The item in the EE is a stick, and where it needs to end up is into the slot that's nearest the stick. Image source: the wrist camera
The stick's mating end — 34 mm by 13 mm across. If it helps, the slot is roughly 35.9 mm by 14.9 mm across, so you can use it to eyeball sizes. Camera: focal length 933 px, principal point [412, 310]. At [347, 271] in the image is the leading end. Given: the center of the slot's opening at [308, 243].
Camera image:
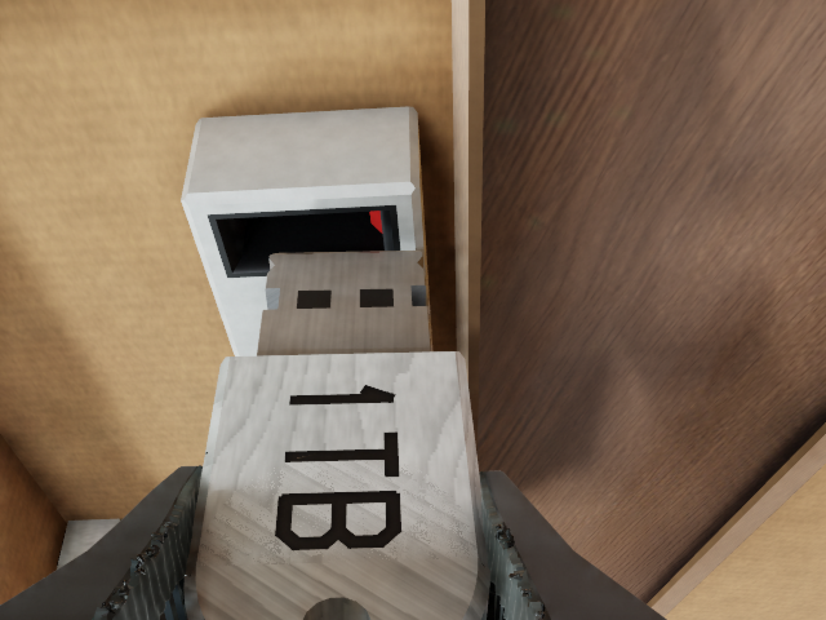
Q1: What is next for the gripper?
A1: Swing the stick's tail end 11° farther from the camera, pivoting on its leading end. Twist it 4° counterclockwise, as seen from its tail end. Shift the stick 9 mm left and 2 mm farther from the camera. Then guide it straight in.

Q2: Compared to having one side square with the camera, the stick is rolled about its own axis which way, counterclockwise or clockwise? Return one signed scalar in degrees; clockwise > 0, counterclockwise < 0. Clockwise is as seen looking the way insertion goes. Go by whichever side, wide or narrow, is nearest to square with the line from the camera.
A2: -3
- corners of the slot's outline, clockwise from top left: [217, 220], [388, 211], [393, 264], [233, 272]
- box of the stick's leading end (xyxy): [271, 247, 421, 294]
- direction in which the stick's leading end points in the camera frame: [-0.04, -0.64, 0.77]
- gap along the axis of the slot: 10 mm
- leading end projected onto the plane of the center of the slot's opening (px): [348, 239]
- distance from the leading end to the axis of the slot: 10 mm
